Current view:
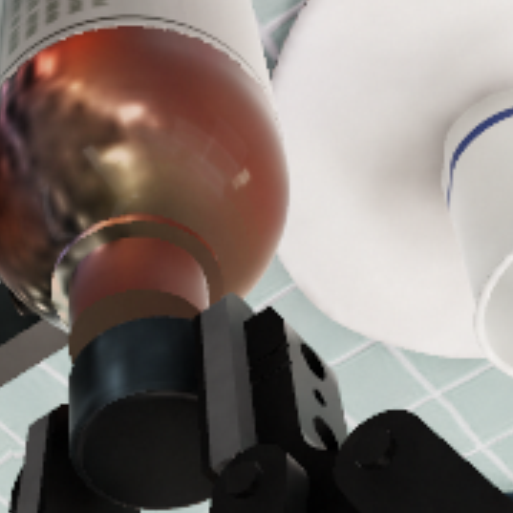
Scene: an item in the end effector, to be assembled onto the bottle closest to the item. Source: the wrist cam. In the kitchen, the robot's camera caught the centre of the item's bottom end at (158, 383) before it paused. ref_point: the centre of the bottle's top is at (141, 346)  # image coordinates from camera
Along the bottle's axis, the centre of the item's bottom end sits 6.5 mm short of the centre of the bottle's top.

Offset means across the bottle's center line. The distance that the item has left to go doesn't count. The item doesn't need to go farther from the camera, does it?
No, it doesn't.

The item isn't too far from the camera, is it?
Yes, it is.

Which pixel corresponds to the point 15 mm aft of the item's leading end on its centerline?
(164, 449)

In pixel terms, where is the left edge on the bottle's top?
(67, 350)

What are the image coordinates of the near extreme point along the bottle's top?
(137, 289)

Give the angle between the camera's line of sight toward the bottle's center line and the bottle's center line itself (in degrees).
42°

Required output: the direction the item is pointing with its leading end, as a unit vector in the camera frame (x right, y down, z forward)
[-0.07, -0.74, 0.67]
